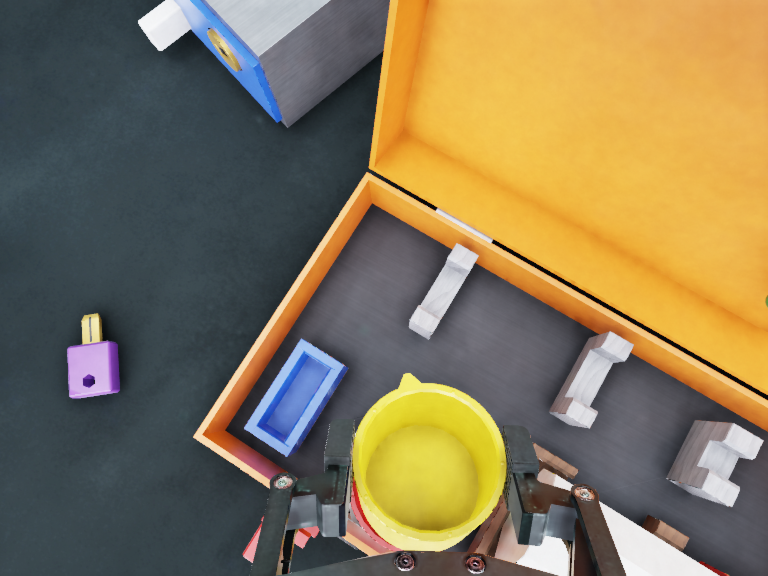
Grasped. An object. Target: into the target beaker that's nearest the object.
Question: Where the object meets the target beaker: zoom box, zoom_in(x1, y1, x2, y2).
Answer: zoom_in(290, 336, 530, 576)
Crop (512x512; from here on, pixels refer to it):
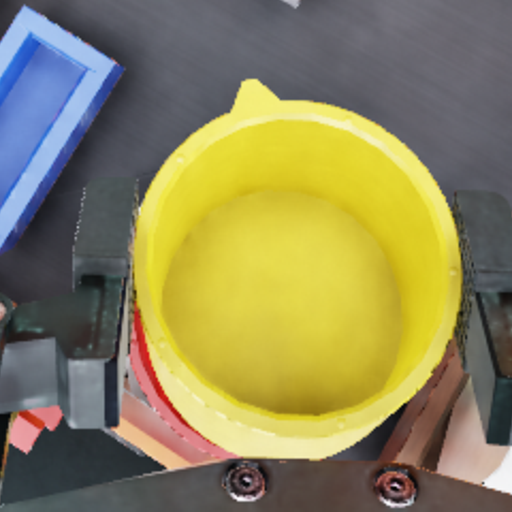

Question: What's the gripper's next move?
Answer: Tilt the object's back end 19 degrees toward the bottom of the picture, pivoting on its leading end. Move the object 1.6 mm left and 2.6 mm toward the bottom of the picture. Then guide it straight in.

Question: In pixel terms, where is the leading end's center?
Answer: x=280, y=313

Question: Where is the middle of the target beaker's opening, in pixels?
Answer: x=268, y=313

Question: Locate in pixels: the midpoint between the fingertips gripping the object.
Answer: x=293, y=247

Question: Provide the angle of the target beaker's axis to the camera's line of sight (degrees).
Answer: 8 degrees

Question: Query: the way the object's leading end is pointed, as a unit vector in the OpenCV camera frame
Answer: [0.00, 0.50, 0.87]

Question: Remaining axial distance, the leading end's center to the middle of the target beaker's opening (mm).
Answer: Unclear from nearly end-on: probably 1 to 26 mm. A side view would help.

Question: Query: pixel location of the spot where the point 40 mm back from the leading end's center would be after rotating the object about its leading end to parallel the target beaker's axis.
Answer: x=291, y=356

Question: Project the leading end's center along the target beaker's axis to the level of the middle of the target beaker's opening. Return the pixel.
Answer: x=276, y=298
